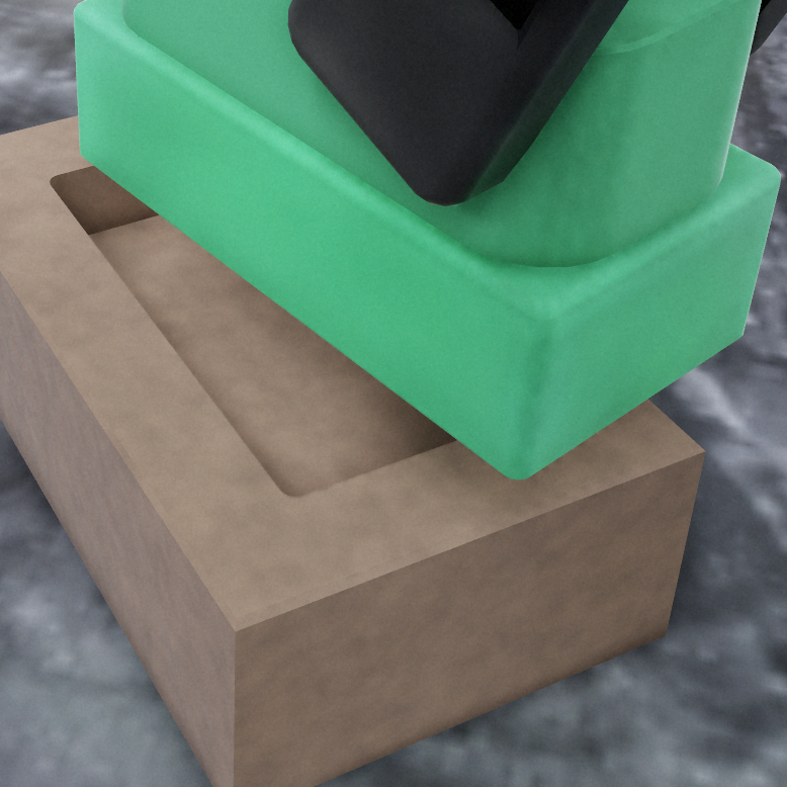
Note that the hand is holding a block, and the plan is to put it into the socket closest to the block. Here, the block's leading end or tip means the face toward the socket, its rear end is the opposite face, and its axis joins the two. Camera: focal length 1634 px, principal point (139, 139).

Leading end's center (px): (384, 235)
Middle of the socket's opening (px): (276, 279)
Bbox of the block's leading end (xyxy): [73, 59, 750, 487]
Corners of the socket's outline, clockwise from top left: (45, 178), (267, 119), (559, 403), (288, 500)
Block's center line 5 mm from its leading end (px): (387, 194)
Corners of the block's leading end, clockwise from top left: (73, 152), (291, 59), (750, 333), (517, 487)
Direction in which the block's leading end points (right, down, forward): [0.02, 0.83, 0.55]
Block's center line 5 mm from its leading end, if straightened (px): (387, 194)
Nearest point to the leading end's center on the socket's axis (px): (280, 134)
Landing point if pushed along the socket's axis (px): (373, 388)
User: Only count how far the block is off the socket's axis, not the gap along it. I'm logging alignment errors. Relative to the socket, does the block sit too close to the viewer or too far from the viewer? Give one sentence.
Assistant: It sits too close to the viewer.
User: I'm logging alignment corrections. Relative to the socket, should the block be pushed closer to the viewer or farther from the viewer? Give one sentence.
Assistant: It should be pushed farther from the viewer.
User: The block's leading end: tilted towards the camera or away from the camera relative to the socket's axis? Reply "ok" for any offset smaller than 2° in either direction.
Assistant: ok
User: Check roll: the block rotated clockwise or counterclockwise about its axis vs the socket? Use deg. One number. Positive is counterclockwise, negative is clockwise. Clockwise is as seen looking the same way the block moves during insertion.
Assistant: 13
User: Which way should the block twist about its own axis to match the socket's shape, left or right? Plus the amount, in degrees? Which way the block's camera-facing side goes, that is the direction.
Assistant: 13° left
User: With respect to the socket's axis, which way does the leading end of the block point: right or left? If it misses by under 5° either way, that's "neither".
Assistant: neither
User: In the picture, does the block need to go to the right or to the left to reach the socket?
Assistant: It needs to go to the left.
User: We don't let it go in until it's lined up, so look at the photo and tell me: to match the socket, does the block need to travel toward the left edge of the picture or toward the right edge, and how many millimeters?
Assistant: Toward the left edge, 11 mm
